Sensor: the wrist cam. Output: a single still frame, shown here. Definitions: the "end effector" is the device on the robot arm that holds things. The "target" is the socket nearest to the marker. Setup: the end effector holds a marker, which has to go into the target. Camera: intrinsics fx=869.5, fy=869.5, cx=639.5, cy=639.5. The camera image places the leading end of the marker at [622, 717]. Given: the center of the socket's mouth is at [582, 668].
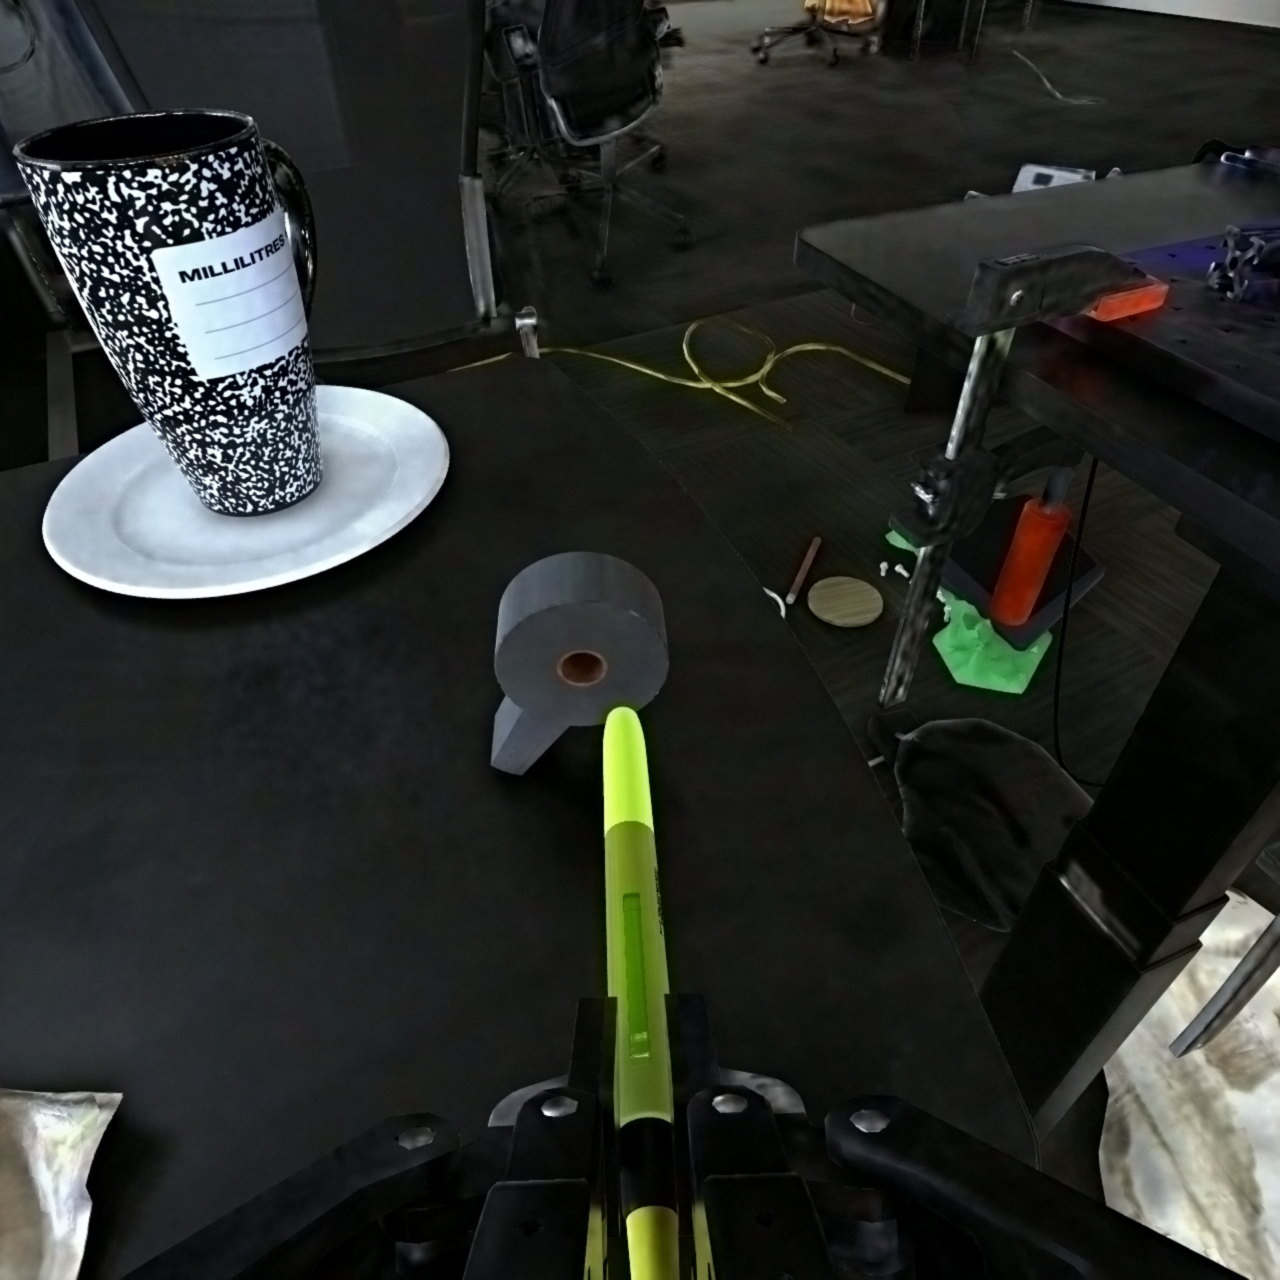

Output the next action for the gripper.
Swing the marker's rear end 11 degrees away from the camera, pivoting on its leading end. Move the marker 12 mm left and 4 mm toward the camera. Then push it straight in.
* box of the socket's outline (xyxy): [561, 652, 603, 683]
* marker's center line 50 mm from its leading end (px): [629, 836]
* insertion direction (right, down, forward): [-0.06, -0.67, 0.74]
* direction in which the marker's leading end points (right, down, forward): [-0.05, -0.52, 0.85]
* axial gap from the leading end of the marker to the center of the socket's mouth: 18 mm
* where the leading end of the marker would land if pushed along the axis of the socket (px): [619, 675]
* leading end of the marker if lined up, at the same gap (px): [583, 710]
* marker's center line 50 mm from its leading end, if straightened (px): [631, 861]
